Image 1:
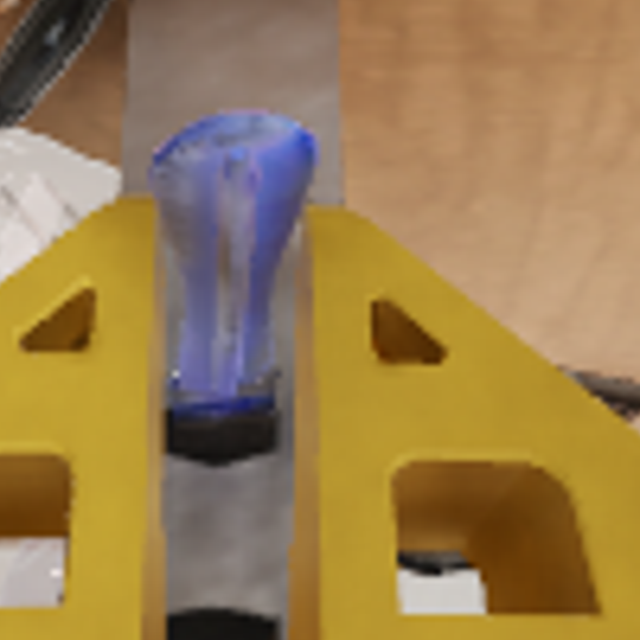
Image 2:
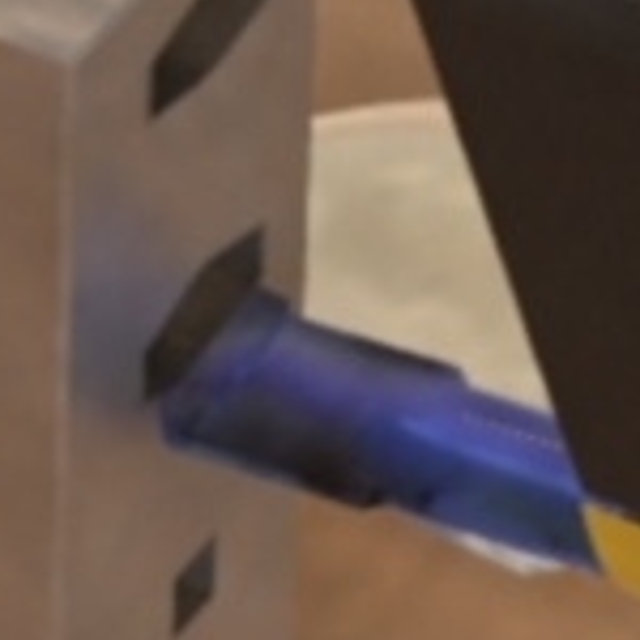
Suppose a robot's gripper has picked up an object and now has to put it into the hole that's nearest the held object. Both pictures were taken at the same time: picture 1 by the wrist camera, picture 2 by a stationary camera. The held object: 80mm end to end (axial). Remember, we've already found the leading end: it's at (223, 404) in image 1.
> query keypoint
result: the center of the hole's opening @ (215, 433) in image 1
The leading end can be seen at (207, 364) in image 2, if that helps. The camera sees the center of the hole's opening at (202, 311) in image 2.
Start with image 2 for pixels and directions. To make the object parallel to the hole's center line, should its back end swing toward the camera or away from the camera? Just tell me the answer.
Away
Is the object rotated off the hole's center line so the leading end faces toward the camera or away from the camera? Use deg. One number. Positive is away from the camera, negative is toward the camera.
2
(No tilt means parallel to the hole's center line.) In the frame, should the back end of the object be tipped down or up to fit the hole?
down
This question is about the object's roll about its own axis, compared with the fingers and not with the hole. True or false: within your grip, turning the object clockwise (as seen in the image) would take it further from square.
False
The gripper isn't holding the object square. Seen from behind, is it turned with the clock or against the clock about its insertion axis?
It's turned against the clock.
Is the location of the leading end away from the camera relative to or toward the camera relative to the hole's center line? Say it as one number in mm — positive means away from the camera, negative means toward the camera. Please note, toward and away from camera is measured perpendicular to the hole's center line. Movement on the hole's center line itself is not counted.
1.5
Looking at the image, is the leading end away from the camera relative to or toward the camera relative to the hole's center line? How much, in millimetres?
1.5 mm away
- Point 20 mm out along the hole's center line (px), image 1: (217, 384)
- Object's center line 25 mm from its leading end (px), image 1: (226, 352)
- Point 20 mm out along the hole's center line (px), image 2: (514, 433)
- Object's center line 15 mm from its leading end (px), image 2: (439, 444)
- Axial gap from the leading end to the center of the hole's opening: 0.8 mm
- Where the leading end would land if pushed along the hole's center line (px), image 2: (194, 359)
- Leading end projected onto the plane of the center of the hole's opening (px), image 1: (223, 406)
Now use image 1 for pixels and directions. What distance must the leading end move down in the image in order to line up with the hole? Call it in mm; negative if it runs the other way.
2.9
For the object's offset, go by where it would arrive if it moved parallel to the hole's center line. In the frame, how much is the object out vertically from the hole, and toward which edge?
2.9 mm, toward the top edge
